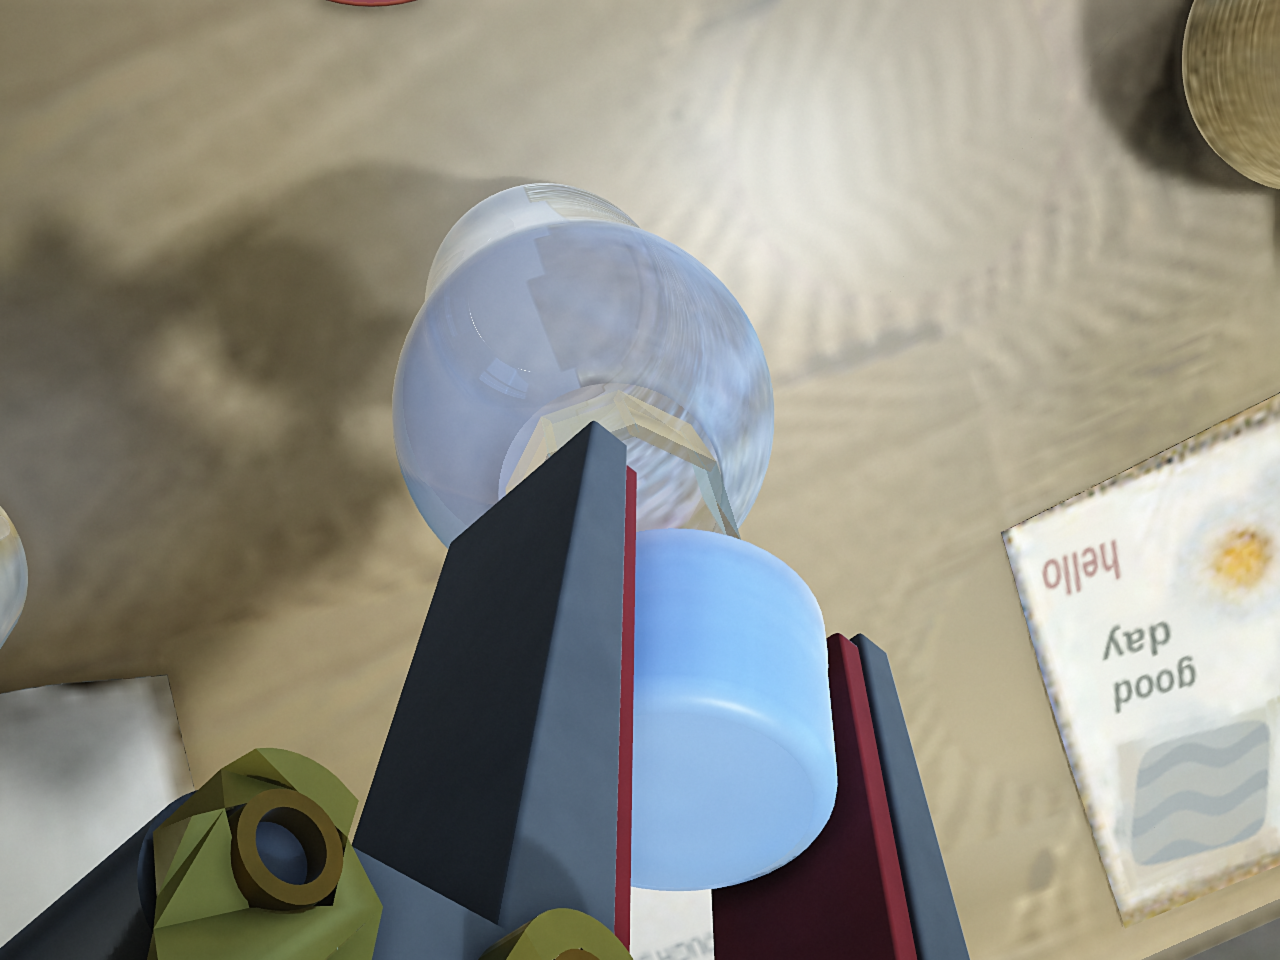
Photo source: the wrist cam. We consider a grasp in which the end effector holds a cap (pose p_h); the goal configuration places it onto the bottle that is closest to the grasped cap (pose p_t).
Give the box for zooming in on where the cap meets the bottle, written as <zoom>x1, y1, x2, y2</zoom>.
<zoom>390, 220, 940, 770</zoom>
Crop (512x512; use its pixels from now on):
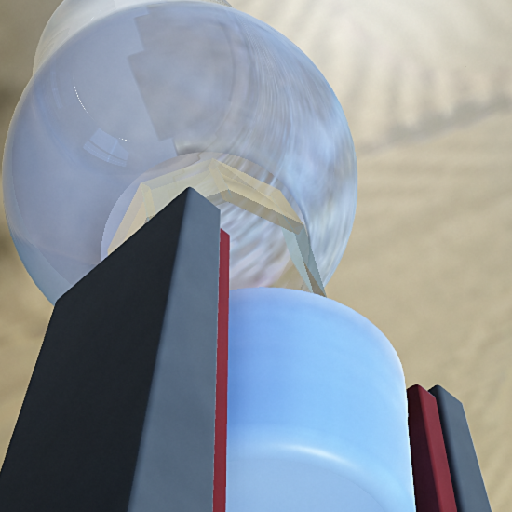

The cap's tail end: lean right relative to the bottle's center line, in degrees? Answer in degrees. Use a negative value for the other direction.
-15

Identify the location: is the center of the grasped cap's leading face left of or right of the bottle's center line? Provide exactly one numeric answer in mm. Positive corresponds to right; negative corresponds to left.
1.5

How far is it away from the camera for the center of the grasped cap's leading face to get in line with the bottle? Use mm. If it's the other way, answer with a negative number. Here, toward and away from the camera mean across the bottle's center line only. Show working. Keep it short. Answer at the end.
Leading end at (266, 385), bottle at (220, 296)
Gap along the axis ≈ 9.3 mm
Pushed straight on, it lands at (255, 356)
Its miss has a component of 68.2 px farther from the camera
Scale that way ≈ 7.6 px/mm
Offset = 68.2 / 7.6 = 9.0 mm
So: -9.0

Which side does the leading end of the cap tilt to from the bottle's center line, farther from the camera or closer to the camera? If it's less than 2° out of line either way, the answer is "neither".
Closer
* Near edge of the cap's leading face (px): (217, 286)
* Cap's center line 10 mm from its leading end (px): (265, 451)
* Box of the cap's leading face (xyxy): [129, 281, 403, 475]
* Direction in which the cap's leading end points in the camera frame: [0.04, -0.62, 0.78]
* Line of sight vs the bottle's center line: 20°
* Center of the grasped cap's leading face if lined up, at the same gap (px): (229, 322)
